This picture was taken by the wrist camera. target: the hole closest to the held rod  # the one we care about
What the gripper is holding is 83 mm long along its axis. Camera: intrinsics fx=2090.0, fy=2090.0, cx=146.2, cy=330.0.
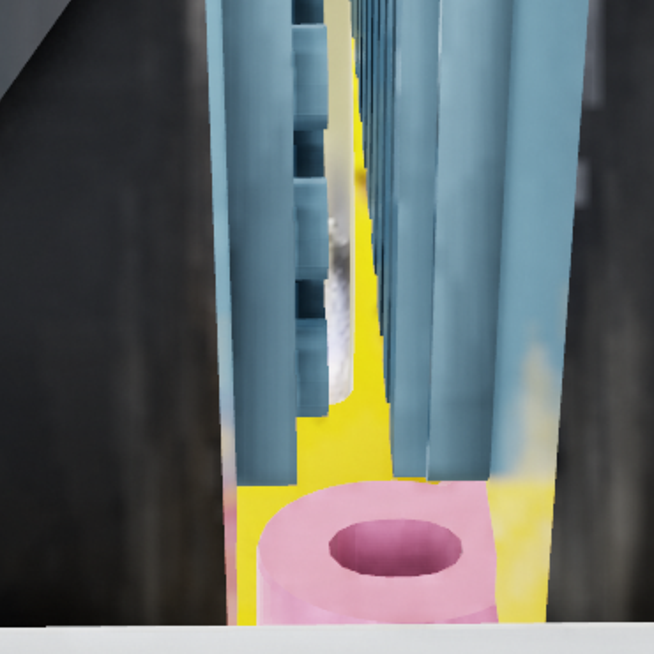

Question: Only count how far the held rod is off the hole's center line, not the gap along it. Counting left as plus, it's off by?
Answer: 4.8 mm
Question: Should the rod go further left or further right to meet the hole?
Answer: right
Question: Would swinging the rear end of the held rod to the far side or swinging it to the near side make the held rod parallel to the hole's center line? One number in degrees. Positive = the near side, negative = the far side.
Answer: -7
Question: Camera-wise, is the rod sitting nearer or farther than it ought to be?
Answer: nearer
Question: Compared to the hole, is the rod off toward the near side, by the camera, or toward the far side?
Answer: Toward the near side, 3.3 mm.
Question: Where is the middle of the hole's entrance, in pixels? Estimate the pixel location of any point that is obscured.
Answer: (395, 547)
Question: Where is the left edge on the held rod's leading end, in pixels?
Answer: (300, 392)
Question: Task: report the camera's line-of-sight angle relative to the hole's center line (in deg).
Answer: 59 deg
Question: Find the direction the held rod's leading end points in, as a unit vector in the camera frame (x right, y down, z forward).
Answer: [0.04, 0.84, 0.54]
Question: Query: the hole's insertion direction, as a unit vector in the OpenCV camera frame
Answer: [0.03, 0.90, 0.43]
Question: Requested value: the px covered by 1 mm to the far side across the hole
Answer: 7.5
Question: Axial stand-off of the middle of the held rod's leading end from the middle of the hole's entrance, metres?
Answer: 0.0135 m
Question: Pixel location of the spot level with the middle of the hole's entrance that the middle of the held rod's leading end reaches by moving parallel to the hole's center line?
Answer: (324, 570)
